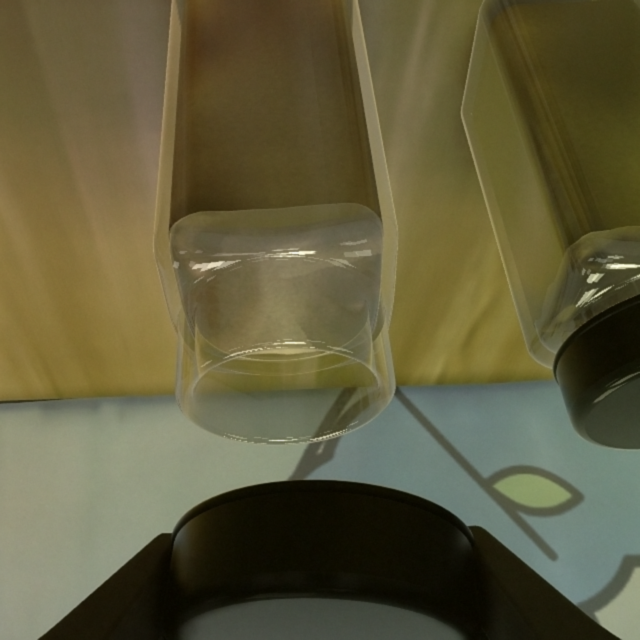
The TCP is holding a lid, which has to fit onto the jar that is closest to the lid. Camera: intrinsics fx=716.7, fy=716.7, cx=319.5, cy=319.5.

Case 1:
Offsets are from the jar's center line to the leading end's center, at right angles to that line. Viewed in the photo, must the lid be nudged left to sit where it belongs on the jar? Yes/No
Yes
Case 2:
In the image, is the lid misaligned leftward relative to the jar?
No
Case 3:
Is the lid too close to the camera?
Yes.
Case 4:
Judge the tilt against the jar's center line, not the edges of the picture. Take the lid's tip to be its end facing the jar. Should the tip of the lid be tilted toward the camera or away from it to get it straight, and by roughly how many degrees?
Toward the camera, 6.5°
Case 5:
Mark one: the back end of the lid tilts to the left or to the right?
left
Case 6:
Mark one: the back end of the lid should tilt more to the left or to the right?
right
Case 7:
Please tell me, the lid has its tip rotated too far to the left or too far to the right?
Too far to the right.
